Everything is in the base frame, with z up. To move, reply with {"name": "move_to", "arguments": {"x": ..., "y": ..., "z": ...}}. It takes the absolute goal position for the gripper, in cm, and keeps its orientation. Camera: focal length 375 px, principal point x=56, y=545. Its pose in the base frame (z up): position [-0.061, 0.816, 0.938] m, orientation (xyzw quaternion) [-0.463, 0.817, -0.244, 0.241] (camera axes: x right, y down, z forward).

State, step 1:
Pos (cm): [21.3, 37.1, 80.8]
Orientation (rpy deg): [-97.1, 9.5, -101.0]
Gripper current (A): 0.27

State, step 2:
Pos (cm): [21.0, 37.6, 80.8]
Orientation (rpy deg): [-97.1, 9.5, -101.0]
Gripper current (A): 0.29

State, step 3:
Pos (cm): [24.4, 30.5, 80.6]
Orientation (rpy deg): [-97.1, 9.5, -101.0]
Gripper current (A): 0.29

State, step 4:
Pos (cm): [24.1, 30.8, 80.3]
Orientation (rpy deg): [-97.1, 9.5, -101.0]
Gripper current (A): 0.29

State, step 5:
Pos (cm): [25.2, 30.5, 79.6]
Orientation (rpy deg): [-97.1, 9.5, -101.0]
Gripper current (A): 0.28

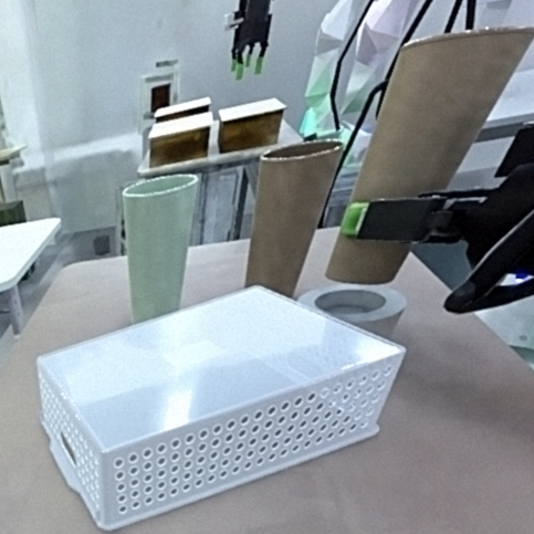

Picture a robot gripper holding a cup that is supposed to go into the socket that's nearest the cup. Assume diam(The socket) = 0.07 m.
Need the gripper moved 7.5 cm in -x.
{"name": "move_to", "arguments": {"x": 17.7, "y": 30.5, "z": 79.6}}
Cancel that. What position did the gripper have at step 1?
[21.3, 37.1, 80.8]
